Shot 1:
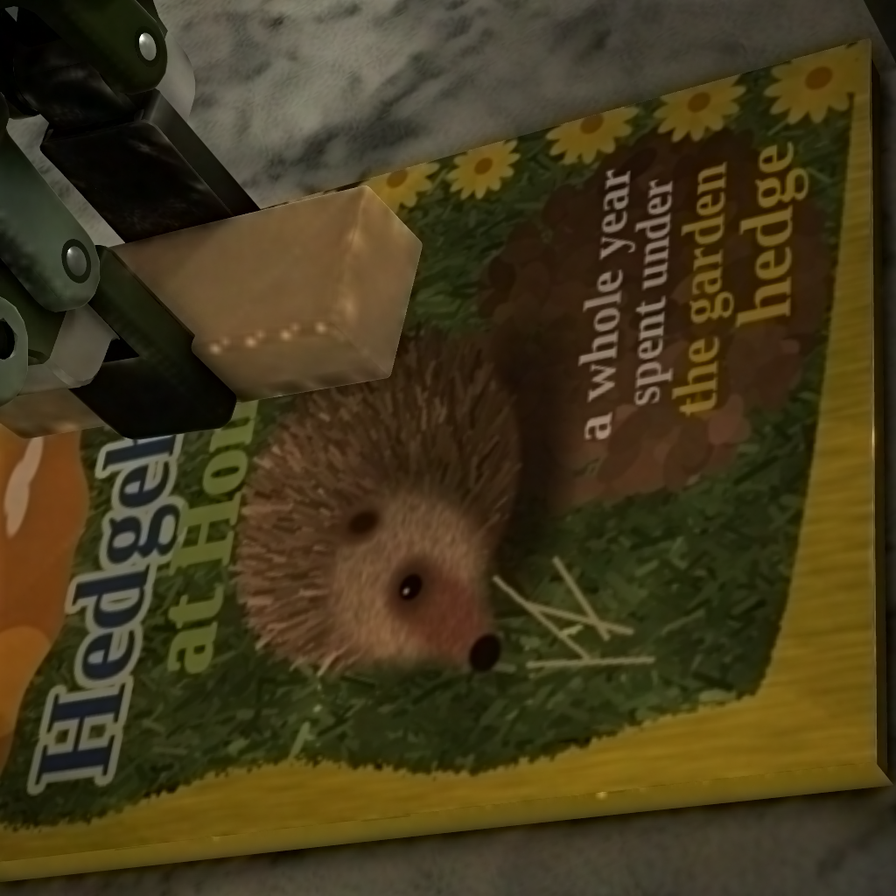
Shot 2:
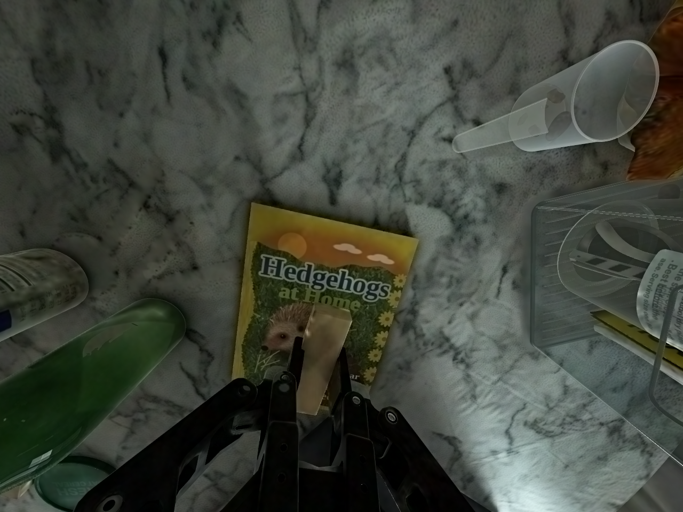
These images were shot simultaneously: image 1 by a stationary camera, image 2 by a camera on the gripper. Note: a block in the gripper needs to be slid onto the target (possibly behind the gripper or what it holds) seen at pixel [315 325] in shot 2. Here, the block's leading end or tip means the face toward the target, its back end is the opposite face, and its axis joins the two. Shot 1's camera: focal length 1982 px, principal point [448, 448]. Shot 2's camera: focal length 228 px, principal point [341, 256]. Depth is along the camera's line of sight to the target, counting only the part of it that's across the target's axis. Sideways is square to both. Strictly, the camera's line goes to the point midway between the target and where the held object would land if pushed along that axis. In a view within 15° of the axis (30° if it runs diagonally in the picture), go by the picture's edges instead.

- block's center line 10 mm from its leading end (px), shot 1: [176, 312]
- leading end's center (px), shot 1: [215, 347]
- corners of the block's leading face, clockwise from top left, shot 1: [67, 320], [427, 242], [391, 380], [22, 443]

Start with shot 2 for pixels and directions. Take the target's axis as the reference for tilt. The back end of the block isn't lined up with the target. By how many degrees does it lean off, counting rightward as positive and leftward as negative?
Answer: +1.8°

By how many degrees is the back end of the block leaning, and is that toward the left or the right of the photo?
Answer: 1.8°, toward the right.
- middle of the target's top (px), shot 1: [345, 467]
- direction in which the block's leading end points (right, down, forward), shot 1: [0.53, 0.51, 0.68]
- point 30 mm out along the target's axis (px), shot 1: [248, 372]
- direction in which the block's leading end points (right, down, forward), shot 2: [-0.09, -0.23, 0.97]

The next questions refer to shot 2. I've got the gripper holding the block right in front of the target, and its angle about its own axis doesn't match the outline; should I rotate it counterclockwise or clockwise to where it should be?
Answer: Rotate it 6.5° counterclockwise.
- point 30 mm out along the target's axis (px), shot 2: [313, 349]

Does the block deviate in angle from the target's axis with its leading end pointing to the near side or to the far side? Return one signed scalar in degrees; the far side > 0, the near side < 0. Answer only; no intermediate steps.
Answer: +3.7

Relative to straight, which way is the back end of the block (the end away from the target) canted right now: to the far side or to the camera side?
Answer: Camera side
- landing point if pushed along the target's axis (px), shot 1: [332, 461]
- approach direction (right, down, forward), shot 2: [-0.05, -0.29, 0.96]
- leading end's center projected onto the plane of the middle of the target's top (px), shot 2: [318, 323]

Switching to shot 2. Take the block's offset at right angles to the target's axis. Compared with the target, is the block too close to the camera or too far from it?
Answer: Too close

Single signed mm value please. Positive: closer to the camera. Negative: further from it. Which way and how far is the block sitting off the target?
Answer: 2.7

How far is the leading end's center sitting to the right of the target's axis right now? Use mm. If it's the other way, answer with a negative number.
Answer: +2.0

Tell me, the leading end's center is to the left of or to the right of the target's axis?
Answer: right
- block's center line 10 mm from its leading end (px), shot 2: [315, 361]
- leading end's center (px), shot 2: [315, 351]
